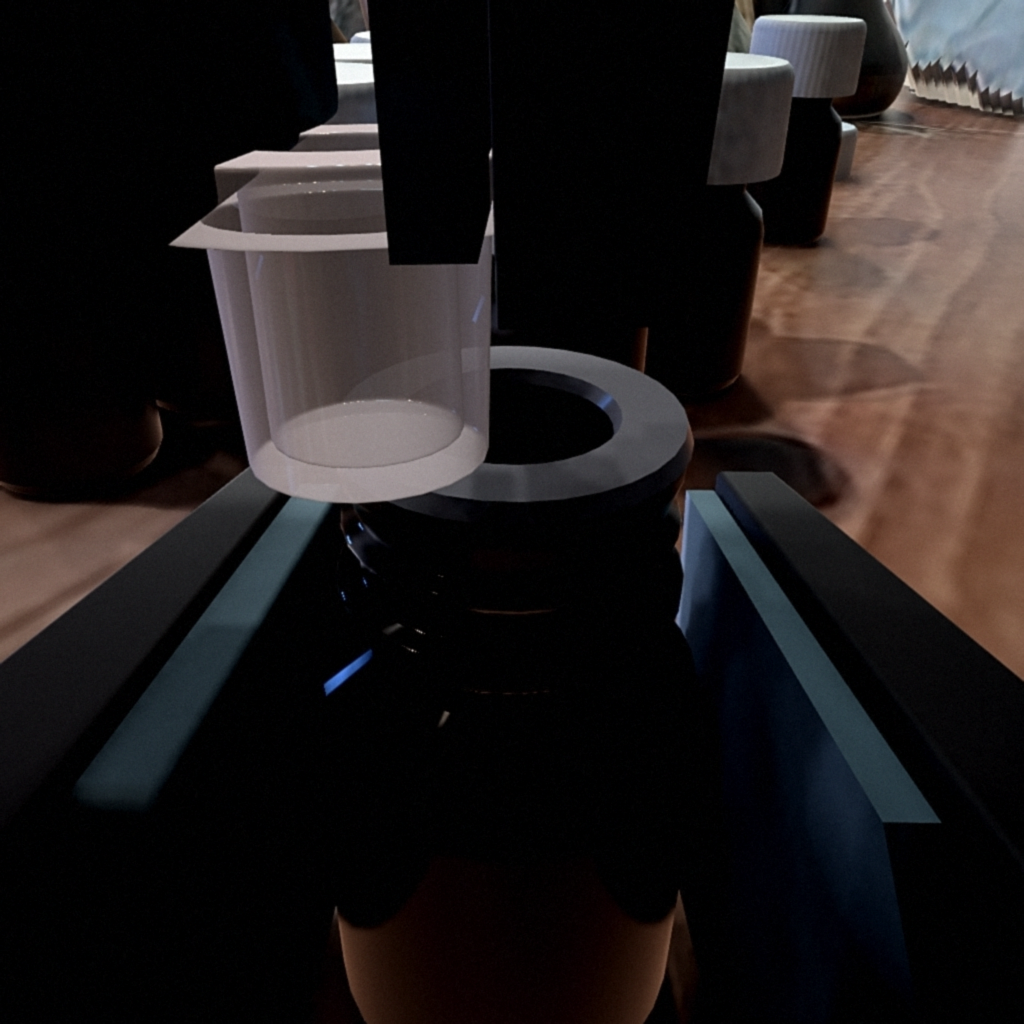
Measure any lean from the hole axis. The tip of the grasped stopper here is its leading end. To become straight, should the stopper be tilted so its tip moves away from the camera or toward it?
It should be tilted so its tip moves away from the camera.
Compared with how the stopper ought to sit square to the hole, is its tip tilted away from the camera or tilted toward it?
Toward it
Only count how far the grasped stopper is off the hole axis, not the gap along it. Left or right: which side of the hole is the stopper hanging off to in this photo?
left
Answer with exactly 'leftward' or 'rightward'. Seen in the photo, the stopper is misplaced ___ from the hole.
leftward
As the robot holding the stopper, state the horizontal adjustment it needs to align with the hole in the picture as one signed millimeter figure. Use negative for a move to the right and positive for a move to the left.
-6.7 mm
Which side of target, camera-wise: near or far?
Near.
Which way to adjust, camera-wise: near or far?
Far.
